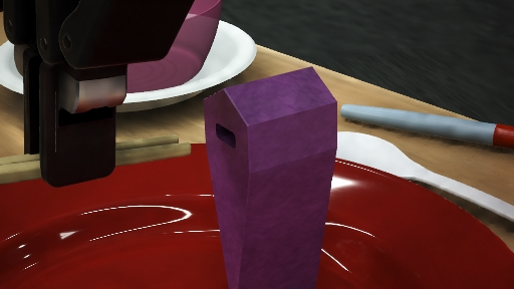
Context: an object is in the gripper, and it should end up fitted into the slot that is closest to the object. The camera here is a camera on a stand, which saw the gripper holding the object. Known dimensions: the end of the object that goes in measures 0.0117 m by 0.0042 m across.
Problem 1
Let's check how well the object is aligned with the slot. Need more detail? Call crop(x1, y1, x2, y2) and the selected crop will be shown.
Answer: crop(70, 30, 250, 210)
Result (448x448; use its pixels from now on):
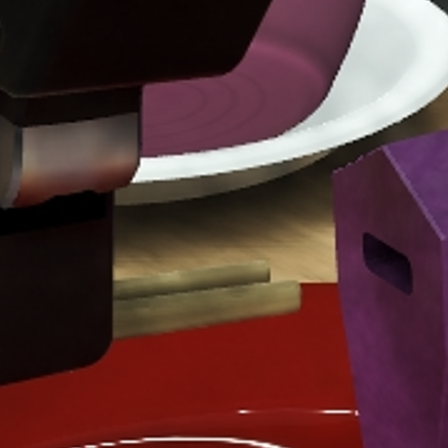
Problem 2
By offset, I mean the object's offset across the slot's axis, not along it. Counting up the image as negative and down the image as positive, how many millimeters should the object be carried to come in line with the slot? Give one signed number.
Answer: +1 mm
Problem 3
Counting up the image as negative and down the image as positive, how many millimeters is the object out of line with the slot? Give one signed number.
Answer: -1 mm
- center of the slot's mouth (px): (387, 263)
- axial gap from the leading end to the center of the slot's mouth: 19 mm
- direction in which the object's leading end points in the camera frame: [0.81, -0.12, 0.57]
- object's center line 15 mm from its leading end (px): (180, 300)
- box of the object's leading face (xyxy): [257, 261, 303, 311]
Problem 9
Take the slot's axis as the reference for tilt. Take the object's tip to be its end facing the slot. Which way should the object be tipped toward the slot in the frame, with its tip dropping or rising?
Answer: rising
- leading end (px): (279, 286)
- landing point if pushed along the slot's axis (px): (401, 253)
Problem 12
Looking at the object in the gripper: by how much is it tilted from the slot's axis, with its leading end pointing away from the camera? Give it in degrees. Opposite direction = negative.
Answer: +6
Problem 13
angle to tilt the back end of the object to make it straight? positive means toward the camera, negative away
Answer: -6°
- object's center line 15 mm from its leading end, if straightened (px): (177, 314)
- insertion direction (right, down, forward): [0.85, -0.24, 0.47]
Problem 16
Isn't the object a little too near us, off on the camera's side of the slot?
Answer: Yes
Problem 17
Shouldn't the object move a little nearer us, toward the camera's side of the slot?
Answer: No
